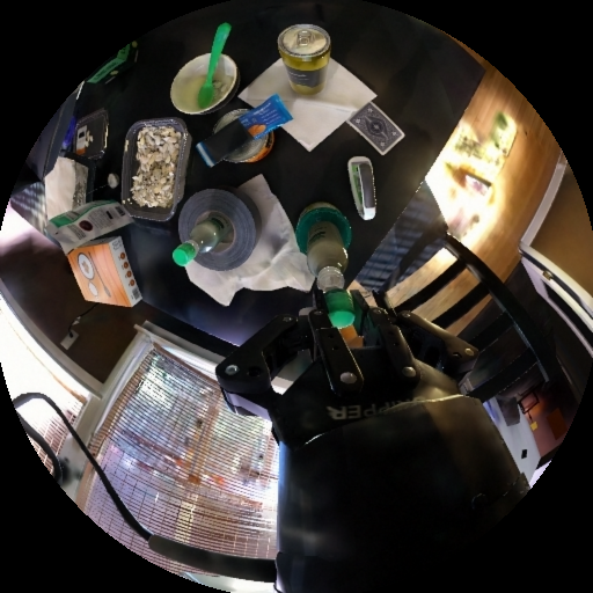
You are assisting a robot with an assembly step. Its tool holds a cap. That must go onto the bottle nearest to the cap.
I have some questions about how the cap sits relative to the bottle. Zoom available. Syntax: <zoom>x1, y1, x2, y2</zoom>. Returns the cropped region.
<zoom>300, 250, 420, 370</zoom>
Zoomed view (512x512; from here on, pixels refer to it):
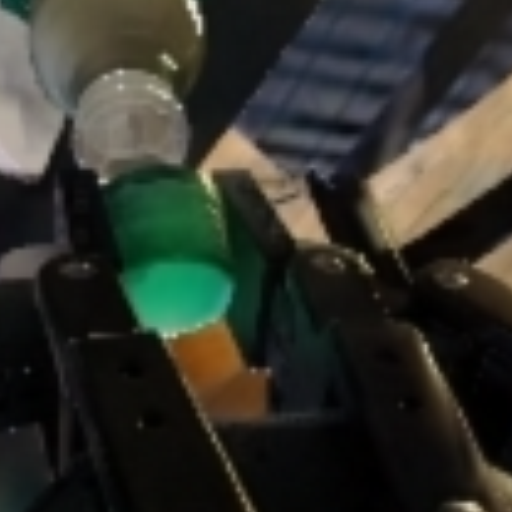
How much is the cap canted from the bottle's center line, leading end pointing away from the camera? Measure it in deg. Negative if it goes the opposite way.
-15
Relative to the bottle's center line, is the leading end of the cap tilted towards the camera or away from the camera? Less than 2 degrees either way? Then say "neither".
towards
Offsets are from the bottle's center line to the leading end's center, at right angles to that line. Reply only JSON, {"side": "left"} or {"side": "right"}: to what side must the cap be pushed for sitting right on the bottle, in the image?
{"side": "left"}
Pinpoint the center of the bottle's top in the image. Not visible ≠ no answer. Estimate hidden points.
[137, 189]
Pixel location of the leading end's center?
[154, 209]
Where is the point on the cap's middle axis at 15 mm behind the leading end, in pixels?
[164, 274]
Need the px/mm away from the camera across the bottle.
4.2
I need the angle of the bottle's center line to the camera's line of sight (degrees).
35
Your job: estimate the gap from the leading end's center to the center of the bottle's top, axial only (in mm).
9.6
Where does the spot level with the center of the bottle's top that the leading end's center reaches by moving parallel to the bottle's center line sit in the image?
[150, 180]
